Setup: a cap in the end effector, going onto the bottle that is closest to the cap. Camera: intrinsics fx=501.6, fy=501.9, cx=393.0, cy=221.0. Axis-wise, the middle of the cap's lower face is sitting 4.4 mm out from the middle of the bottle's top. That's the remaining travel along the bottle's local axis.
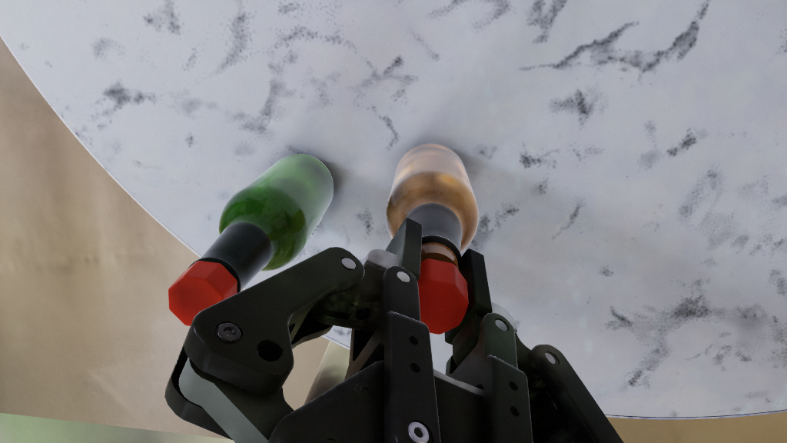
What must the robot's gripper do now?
Tilt the cap's tail end 8° nearer to the camera, pivoting on its leading end. Move the cap 2 mm nearer to the camera. Then slide it straight on.

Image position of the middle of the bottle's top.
x=433, y=277

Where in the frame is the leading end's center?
x=433, y=286

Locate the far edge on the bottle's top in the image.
x=433, y=301

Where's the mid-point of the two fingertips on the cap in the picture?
x=433, y=253

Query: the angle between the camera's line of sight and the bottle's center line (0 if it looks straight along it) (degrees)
25°

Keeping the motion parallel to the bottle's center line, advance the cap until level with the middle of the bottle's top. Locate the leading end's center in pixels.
x=433, y=281

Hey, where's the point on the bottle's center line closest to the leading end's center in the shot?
x=433, y=282
